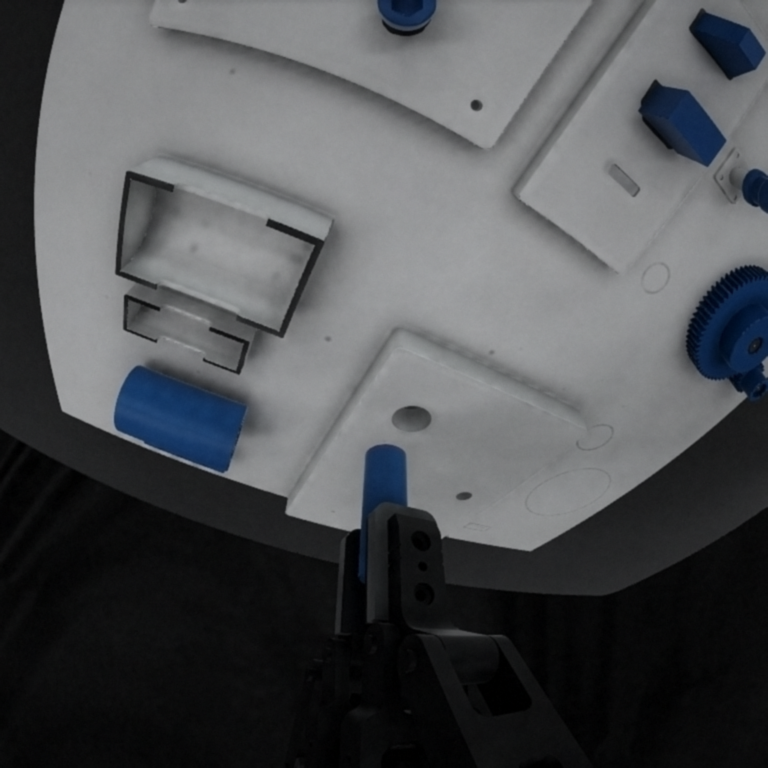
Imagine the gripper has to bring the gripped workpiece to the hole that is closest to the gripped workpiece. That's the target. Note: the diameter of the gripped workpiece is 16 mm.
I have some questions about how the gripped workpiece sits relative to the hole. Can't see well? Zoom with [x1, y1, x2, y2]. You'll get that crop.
[290, 320, 460, 490]
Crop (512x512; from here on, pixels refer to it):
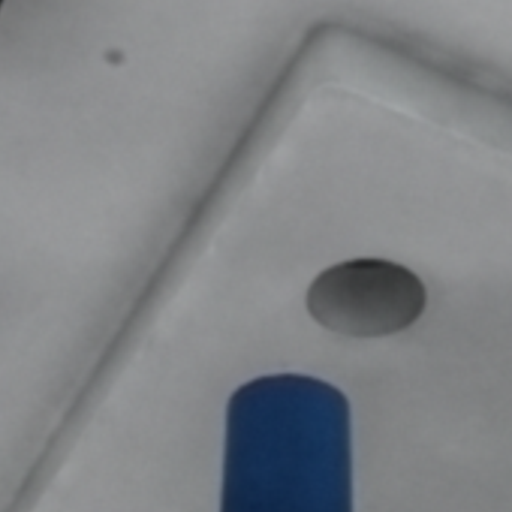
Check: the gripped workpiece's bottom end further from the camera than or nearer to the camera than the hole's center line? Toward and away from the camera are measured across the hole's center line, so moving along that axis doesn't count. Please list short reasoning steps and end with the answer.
Leading end at (288, 409), hole at (366, 300)
Gap along the axis ≈ 20.7 mm
Pushed straight in, it lands at (291, 288)
Its miss has a component of 12.3 px nearer to the camera
Scale that way ≈ 4.71 px/mm
Offset = 12.3 / 4.71 = 2.6 mm
Final answer: Nearer
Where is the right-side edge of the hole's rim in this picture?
(425, 300)
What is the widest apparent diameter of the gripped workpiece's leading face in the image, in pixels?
124 px
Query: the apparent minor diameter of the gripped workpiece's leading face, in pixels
73 px
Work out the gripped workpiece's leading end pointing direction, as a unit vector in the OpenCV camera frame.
[0.02, -0.68, 0.73]
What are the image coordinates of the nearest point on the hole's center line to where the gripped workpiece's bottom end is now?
(369, 420)
